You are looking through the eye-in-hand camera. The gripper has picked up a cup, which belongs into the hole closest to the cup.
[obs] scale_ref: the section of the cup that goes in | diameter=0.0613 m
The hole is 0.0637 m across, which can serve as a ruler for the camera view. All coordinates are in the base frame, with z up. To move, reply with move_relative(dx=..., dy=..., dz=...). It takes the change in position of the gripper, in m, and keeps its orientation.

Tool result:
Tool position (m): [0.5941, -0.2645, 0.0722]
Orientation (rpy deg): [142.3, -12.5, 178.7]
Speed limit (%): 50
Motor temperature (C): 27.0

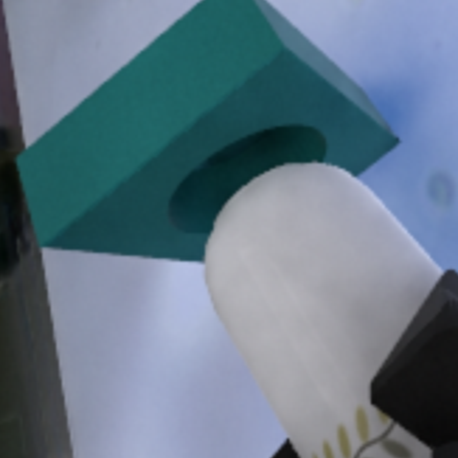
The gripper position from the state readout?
[0.5941, -0.2645, 0.0722]
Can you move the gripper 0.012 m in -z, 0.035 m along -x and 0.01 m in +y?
move_relative(dx=-0.0350, dy=0.0100, dz=-0.0120)
